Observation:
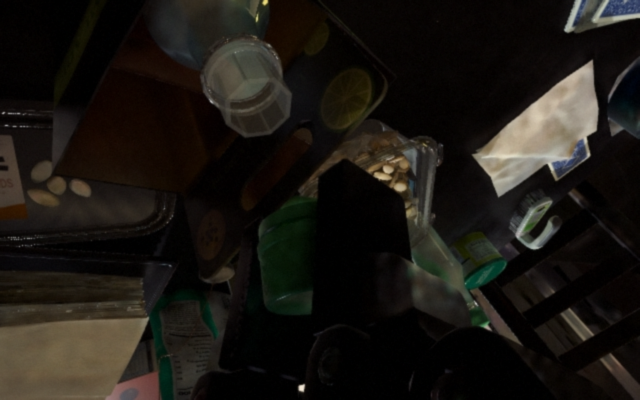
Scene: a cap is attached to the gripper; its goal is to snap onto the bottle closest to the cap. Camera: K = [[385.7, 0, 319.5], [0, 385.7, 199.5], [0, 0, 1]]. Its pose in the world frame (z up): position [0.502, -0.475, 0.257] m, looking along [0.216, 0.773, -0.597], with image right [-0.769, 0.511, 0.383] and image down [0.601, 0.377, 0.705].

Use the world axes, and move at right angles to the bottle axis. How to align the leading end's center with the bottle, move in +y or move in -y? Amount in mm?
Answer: -y, 6.8 mm
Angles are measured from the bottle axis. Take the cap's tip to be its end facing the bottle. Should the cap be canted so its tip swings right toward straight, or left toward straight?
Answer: Left
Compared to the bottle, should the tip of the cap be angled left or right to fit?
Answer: Left.
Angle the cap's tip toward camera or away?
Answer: away
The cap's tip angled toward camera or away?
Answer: toward
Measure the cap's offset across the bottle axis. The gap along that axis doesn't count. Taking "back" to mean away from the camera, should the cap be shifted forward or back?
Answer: forward
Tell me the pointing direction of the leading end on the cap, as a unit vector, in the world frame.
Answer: [-0.31, -0.04, -0.95]
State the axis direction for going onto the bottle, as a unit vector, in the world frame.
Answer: [0.00, 0.00, -1.00]
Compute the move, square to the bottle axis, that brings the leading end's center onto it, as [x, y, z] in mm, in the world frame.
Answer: [-4.3, -6.8, 0.0]
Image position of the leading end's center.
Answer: (309, 224)
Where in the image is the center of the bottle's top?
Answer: (259, 109)
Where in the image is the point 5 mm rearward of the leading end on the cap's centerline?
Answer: (312, 243)
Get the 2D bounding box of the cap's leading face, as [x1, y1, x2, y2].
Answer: [258, 200, 359, 244]
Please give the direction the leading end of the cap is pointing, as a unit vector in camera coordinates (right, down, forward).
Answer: [-0.15, -0.87, 0.47]
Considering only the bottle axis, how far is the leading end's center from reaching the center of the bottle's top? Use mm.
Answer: 38.7 mm
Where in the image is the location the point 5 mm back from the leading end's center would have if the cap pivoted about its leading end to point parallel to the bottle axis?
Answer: (317, 240)
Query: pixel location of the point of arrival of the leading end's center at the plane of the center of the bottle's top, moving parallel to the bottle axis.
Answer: (262, 130)
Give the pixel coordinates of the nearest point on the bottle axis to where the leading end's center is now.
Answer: (307, 204)
